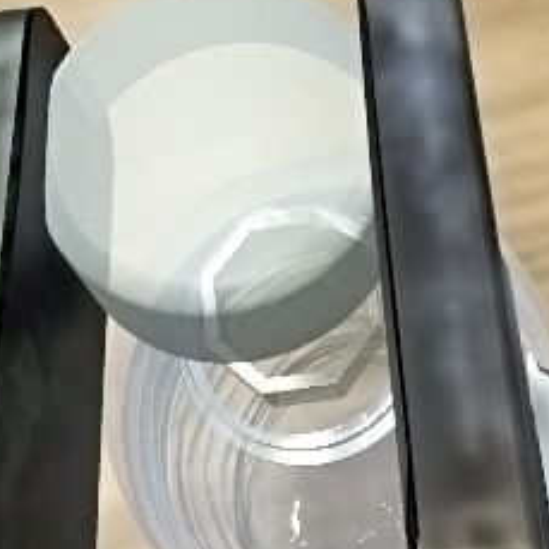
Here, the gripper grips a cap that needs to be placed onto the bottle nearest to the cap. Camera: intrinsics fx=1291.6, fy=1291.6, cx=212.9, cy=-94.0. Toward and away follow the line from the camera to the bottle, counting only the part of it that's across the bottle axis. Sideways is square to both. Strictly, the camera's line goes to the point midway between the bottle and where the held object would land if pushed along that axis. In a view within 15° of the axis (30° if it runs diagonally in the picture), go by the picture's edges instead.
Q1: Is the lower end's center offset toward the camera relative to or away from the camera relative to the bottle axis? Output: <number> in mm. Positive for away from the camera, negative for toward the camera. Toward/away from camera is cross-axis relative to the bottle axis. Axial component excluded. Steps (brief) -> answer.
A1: Lower end at (234, 190), bottle at (288, 298)
Gap along the axis ≈ 49.1 mm
Pushed straight on, it lands at (312, 346)
Its miss has a component of 54.3 px toward the camera
Scale that way ≈ 9.44 px/mm
Offset = 54.3 / 9.44 = 5.8 mm
Answer: -5.8

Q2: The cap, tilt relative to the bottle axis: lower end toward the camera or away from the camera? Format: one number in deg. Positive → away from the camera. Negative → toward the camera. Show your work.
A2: If it were straight, the cap would be seen about 22° from end-on
It's seen about 26° from end-on
Its tail end leans 26 - 22 = 4° away from the camera, so its lower end points toward the camera
Answer: -4

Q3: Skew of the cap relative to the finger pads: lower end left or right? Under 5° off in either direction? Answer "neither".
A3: neither
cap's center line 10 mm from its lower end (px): (210, 130)
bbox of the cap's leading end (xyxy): [68, 42, 406, 362]
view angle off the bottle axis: 17°
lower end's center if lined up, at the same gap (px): (202, 127)
